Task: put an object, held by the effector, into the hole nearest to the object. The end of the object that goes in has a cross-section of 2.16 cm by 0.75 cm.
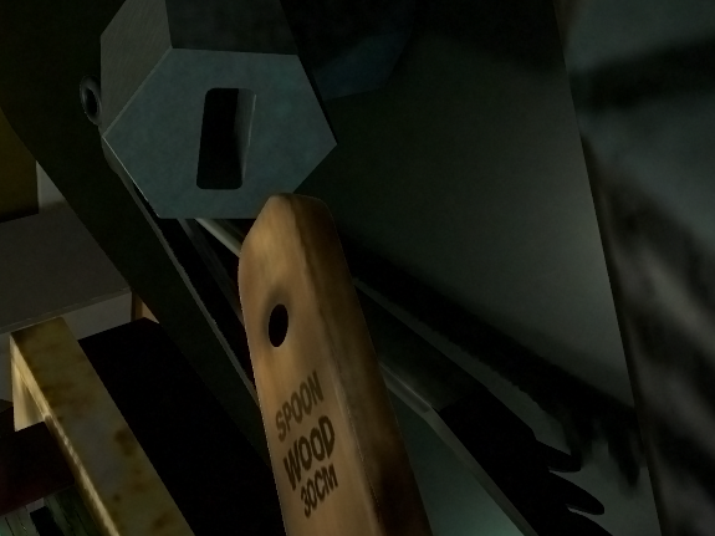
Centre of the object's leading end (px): (274, 217)
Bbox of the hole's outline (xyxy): [195, 87, 257, 189]
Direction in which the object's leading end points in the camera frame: [-0.23, -0.72, 0.65]
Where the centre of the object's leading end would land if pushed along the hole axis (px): (249, 114)
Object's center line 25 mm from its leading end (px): (307, 346)
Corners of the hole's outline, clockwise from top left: (205, 87), (257, 89), (242, 189), (195, 189)
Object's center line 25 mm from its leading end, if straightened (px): (303, 333)
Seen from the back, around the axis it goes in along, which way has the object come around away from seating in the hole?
Clockwise
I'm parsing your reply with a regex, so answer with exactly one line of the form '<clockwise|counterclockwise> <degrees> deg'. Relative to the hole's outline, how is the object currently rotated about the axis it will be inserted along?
clockwise 15 deg
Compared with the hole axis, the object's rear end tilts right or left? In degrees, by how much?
0°
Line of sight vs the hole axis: 36°
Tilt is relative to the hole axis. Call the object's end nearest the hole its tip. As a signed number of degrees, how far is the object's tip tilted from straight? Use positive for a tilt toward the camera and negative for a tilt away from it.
+7°
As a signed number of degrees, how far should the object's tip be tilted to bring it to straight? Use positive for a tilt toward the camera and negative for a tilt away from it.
-7°
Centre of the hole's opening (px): (225, 141)
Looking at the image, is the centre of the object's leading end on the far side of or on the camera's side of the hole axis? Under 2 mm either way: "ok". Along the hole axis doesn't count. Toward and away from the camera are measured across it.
Camera's side
